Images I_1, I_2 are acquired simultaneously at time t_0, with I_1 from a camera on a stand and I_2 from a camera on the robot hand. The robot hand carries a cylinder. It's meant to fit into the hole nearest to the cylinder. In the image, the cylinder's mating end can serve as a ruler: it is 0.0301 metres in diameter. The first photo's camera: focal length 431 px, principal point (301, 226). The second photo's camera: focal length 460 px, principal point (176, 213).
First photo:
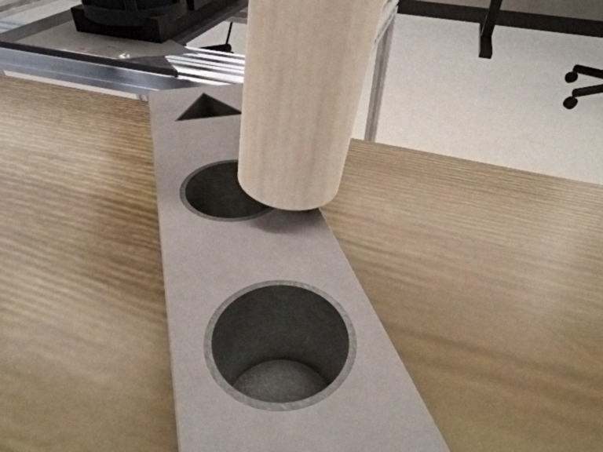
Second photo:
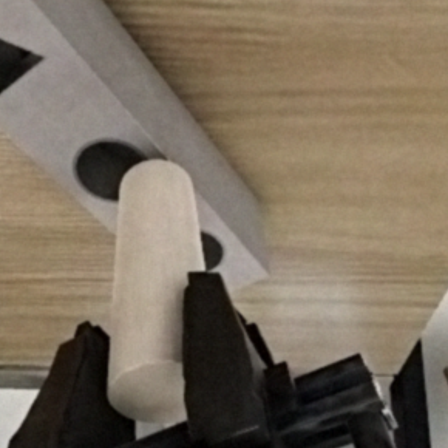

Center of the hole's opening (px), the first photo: (233, 187)
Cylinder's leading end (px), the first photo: (288, 181)
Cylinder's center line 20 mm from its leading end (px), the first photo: (297, 118)
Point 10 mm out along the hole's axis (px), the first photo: (231, 161)
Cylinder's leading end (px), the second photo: (156, 189)
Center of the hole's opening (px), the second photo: (112, 172)
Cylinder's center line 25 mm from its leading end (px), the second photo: (157, 229)
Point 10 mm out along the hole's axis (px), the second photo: (108, 187)
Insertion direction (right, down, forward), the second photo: [0.04, -0.66, 0.75]
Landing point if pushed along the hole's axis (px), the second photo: (158, 177)
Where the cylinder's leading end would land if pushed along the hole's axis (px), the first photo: (287, 204)
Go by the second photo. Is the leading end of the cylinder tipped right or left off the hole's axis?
Left
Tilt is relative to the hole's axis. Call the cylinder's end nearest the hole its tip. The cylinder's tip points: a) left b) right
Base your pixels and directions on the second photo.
a
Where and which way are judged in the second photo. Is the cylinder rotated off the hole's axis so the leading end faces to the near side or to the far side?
Far side
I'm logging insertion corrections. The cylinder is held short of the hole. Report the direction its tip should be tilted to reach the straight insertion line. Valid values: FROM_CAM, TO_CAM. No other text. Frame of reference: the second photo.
TO_CAM
